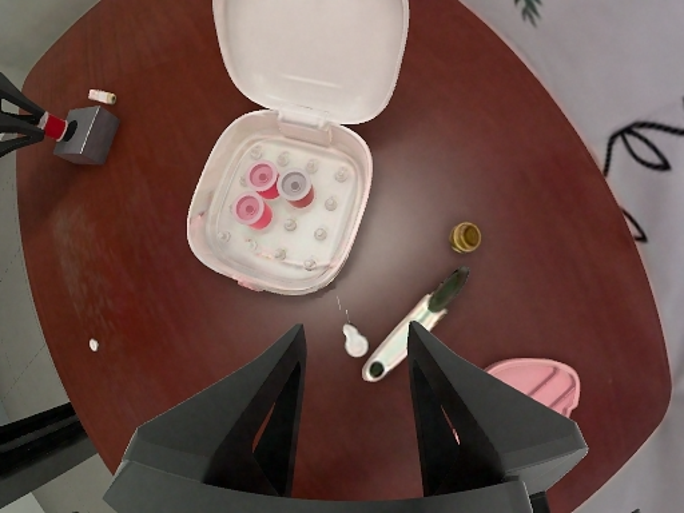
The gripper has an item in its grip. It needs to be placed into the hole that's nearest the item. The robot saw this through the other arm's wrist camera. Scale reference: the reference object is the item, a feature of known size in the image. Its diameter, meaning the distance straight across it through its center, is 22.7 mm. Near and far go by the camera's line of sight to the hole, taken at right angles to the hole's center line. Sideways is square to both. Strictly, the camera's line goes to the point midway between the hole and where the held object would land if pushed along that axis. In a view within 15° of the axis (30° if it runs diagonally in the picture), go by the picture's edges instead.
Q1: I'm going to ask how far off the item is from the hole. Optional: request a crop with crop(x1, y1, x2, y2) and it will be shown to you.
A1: crop(0, 50, 140, 190)
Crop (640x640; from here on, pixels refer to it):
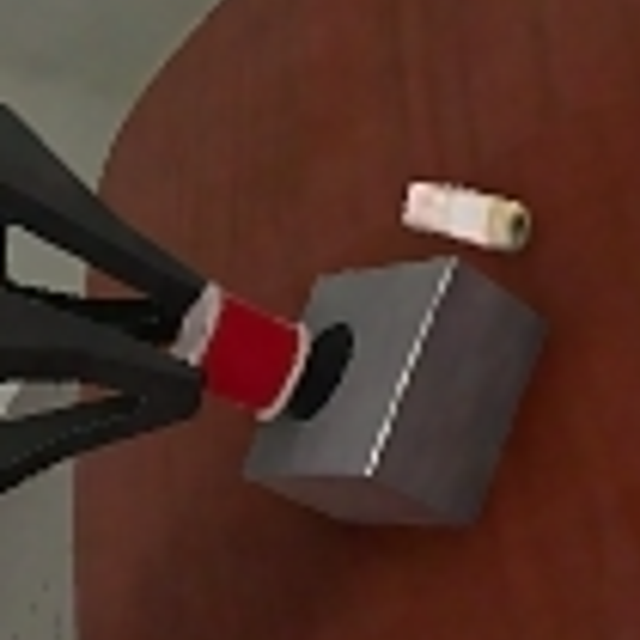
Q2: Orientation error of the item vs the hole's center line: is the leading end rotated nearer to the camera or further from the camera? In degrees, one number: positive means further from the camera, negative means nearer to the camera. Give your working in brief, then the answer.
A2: If it were straight, the item would be seen about 62° from end-on
It's seen about 70° from end-on
Its back end leans 70 - 62 = 8° further from the camera, so its leading end points nearer to the camera
Answer: -8
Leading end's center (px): (284, 372)
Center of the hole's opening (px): (319, 371)
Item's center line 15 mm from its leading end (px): (235, 351)
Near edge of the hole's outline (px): (340, 383)
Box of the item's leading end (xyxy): [260, 325, 310, 420]
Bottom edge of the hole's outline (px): (293, 421)
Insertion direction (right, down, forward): [0.05, 0.09, 1.00]
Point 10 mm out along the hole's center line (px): (290, 355)
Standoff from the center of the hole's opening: 8.1 mm
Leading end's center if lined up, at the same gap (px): (295, 358)
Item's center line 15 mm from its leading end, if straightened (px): (239, 347)
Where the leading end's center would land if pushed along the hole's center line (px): (308, 385)
